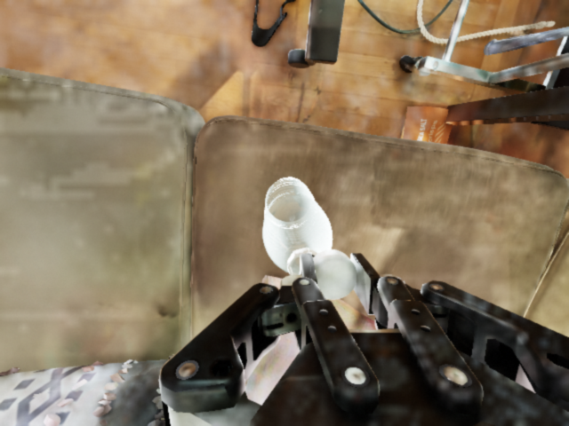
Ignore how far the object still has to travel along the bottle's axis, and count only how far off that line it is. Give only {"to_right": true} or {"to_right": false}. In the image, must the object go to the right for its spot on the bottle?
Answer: {"to_right": false}
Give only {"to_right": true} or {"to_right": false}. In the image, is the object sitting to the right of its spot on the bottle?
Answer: {"to_right": true}
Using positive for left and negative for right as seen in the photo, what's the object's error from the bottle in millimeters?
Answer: -15.2 mm
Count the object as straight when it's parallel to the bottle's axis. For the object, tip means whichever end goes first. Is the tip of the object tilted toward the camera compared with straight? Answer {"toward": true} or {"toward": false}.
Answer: {"toward": false}
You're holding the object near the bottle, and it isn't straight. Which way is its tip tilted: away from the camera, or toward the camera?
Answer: away
